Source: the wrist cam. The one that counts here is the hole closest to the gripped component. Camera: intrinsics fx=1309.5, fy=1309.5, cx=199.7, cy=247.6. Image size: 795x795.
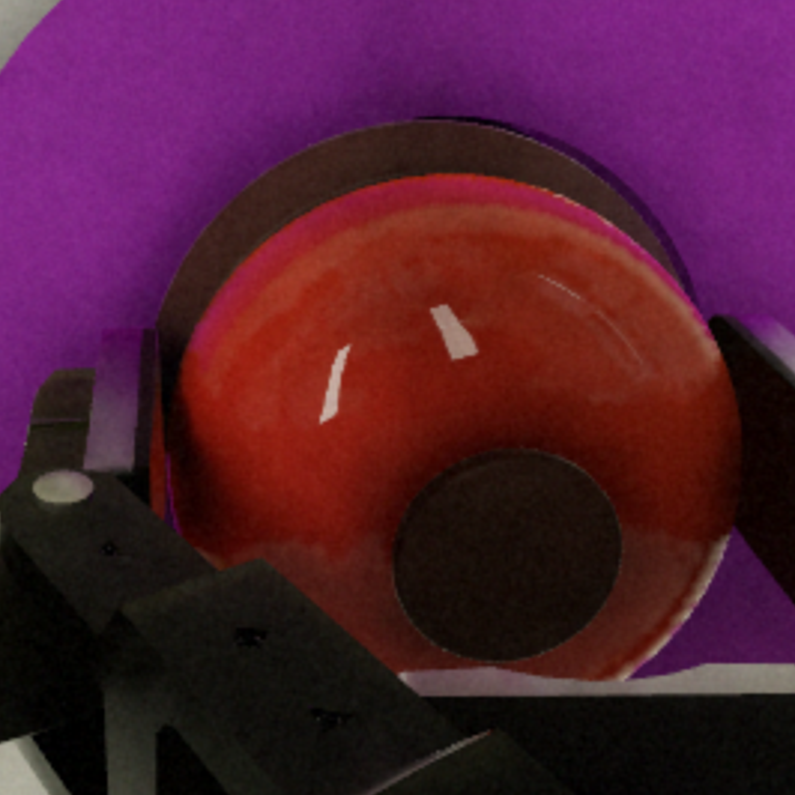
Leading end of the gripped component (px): (414, 392)
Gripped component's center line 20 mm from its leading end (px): (449, 455)
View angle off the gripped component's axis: 24°
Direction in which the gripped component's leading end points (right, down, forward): [-0.04, -0.26, 0.97]
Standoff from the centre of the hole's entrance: 4 mm
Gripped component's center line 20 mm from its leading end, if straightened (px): (457, 437)
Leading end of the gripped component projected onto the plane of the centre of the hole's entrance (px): (407, 384)
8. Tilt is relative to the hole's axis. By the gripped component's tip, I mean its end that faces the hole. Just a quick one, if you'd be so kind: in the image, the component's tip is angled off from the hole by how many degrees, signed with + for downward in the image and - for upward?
-6°
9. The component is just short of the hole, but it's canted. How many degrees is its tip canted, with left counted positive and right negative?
-2°
